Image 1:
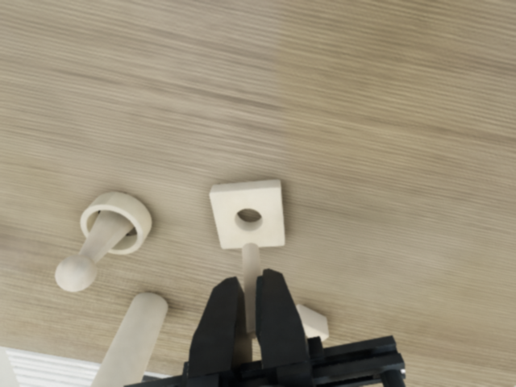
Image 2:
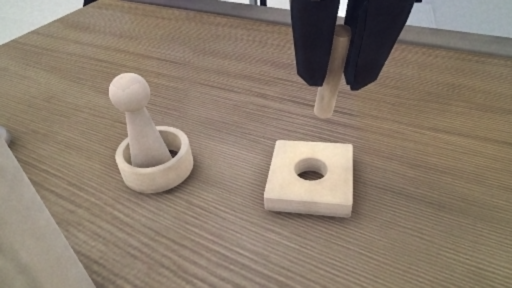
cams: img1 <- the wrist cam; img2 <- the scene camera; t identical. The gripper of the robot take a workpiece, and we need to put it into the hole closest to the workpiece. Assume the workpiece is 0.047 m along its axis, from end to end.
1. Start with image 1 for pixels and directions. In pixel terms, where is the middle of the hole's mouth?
(248, 220)
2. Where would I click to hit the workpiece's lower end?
(250, 247)
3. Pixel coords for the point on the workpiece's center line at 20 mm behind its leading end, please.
(252, 280)
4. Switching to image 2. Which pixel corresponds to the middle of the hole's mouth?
(310, 168)
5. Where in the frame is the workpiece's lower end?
(323, 112)
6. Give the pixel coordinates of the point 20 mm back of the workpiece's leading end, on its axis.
(330, 81)
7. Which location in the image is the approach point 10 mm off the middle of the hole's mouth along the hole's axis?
(311, 153)
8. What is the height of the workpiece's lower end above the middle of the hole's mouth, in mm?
32.2
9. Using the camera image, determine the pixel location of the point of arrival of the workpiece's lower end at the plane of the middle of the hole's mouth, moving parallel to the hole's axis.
(320, 161)
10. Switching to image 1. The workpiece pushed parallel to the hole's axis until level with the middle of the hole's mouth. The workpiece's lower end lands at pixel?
(254, 212)
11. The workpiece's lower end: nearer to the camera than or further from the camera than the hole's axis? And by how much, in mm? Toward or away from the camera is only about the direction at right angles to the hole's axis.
6.6 mm nearer
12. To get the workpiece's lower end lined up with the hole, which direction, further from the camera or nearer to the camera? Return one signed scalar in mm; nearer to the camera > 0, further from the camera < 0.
-6.6
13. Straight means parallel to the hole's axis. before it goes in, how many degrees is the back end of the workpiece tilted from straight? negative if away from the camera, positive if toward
-9°
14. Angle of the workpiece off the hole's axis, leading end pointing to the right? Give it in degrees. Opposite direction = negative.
-9
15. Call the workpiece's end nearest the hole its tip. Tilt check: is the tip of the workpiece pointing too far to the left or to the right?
left
